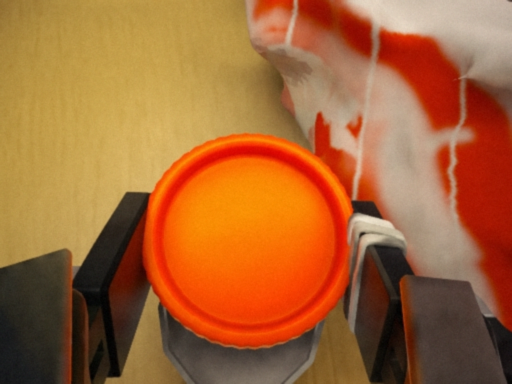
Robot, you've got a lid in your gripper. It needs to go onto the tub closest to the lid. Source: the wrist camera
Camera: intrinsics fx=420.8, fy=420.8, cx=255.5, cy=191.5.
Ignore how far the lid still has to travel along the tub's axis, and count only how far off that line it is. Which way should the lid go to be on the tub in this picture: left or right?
left
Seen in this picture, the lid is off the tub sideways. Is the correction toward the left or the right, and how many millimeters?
Toward the left, 1.9 mm
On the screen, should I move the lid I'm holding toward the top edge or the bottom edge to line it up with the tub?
bottom
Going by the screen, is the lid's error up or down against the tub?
The error is up on the screen.
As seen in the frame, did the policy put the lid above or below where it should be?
Above
